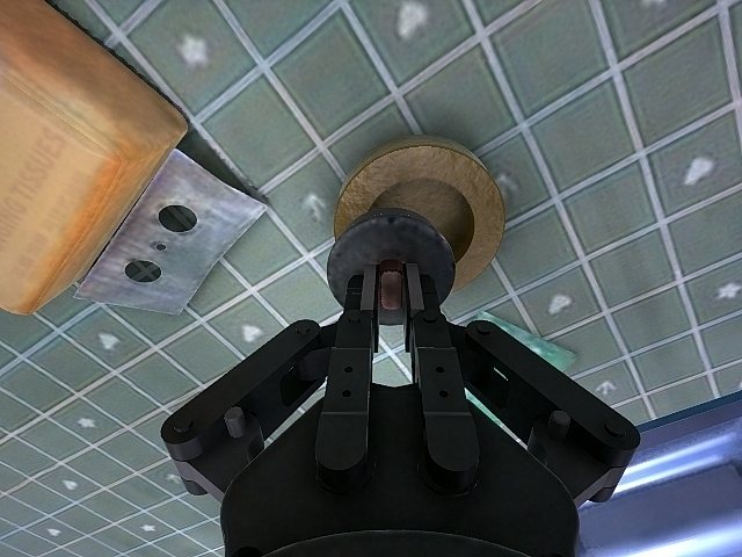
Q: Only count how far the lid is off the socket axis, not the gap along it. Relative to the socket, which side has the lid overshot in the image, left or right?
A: Left
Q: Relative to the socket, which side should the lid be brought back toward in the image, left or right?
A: Right
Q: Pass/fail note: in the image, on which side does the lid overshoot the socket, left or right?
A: Left
